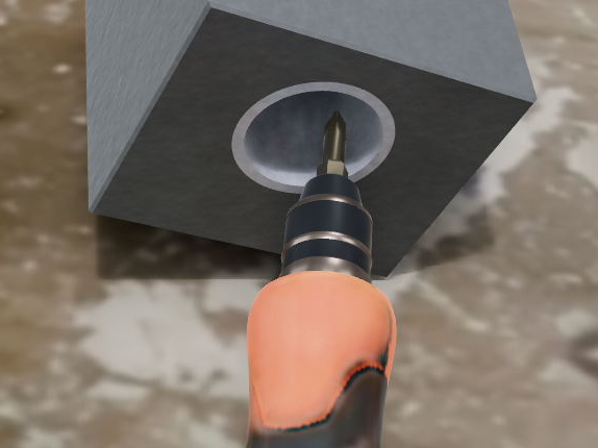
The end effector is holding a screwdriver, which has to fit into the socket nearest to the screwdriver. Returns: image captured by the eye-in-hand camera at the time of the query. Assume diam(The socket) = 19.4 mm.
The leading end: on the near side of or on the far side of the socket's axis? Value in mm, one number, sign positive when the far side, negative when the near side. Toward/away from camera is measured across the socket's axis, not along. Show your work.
Leading end at x=336, y=112, socket at x=313, y=140
Gap along the axis ≈ 0.4 mm
Pushed straight in, it lands at x=336, y=110
Its miss has a component of 25.8 px to the near side
Scale that way ≈ 4.95 px/mm
Offset = 25.8 / 4.95 = 5.2 mm
Answer: -5.2
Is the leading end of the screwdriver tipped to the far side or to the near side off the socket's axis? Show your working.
If it were straight, the screwdriver would be seen about 47° from end-on
It's seen about 49° from end-on
Its back end leans 49 - 47 = 2° to the far side, so its leading end points to the near side
Answer: near side
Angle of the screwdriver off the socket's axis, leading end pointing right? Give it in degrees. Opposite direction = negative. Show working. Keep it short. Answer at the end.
Leading end at x=336, y=112
30 mm back along its center line: x=324, y=299
If it were straight, that would be at x=367, y=291
The difference has a component of 43.9 px left
At about 8.21 px/mm, that's 43.9 / 8.21 = 5.3 mm
Its back end leans asin(5.3 / 30) = 10° that way, so its leading end points right
Answer: 10
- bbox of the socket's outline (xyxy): [244, 90, 383, 186]
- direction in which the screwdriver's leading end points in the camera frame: [0.05, -0.80, 0.60]
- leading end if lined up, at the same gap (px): x=314, y=142
